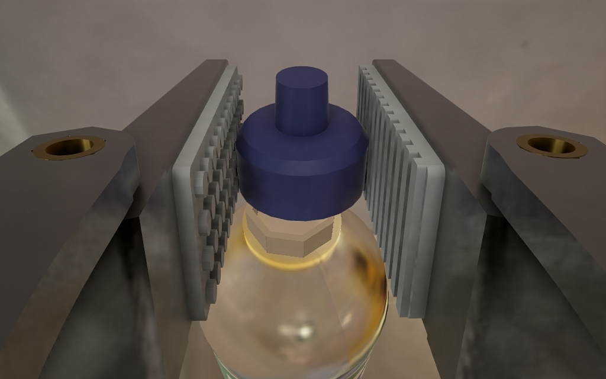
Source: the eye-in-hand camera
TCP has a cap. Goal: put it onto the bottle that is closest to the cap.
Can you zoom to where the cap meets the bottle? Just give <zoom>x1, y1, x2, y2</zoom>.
<zoom>160, 0, 430, 270</zoom>
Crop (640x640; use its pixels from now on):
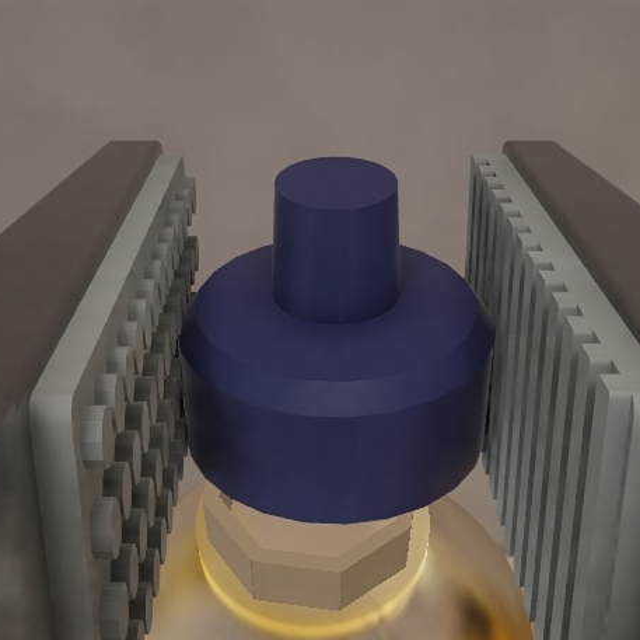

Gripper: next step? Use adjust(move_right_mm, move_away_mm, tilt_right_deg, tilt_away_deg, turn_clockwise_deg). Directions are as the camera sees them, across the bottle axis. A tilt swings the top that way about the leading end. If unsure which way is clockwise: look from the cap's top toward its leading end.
adjust(-1.9, -0.2, 0, -16, 0)
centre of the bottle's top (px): (313, 477)
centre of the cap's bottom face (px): (335, 426)
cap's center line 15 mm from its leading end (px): (336, 267)
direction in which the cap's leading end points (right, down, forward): [0.00, 0.79, 0.61]
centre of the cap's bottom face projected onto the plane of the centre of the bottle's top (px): (334, 476)
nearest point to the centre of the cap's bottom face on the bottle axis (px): (313, 427)
